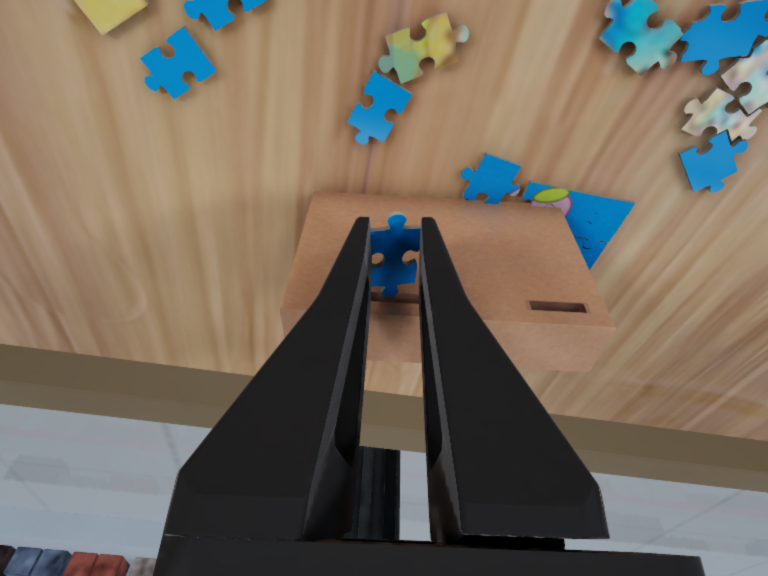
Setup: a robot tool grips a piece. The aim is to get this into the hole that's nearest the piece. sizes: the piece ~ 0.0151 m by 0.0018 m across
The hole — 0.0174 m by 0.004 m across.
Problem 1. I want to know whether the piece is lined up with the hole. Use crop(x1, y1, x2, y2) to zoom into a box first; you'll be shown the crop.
crop(330, 210, 480, 360)
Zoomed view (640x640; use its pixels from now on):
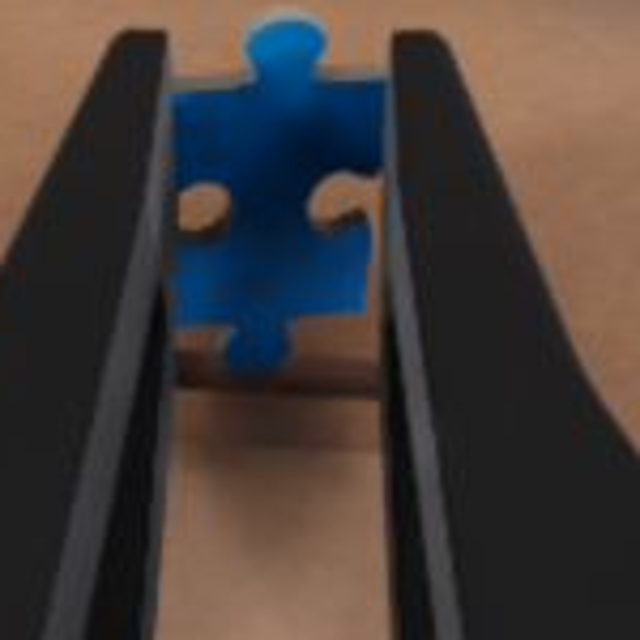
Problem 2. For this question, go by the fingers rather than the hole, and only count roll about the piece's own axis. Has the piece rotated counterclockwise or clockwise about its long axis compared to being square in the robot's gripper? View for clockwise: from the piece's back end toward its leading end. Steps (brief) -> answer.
Across its leading end, its midline runs from [219, 366] to [285, 360]
Square in the fingers, that would run from [218, 360] to [286, 365]
So it's rolled about 14° counterclockwise
So: Counterclockwise
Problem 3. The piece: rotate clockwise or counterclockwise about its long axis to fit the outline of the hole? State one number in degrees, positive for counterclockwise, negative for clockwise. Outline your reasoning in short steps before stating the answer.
Across its leading end, its midline runs from [219, 366] to [285, 360]
Matched to the hole, that would run from [218, 361] to [286, 365]
So it's rolled about 13° counterclockwise
So: -13
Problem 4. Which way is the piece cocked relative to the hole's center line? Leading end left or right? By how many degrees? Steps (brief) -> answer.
Leading end at [252, 363]
30 mm back along its center line: [286, 12]
If it were straight, that would be at [277, 19]
The difference has a component of 8.2 px right
At about 16.03 px/mm, that's 8.2 / 16.03 = 0.5 mm
Its back end leans asin(0.5 / 30) = 1° that way, so its leading end points left
So: 1° left
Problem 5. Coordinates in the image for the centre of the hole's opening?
[288, 375]
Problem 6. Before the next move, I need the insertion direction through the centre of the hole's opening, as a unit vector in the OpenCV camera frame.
[-0.04, 0.72, 0.69]
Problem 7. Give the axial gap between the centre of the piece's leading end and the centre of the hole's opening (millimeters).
1.1
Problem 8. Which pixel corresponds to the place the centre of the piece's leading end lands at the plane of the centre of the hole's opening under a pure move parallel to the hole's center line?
[252, 373]
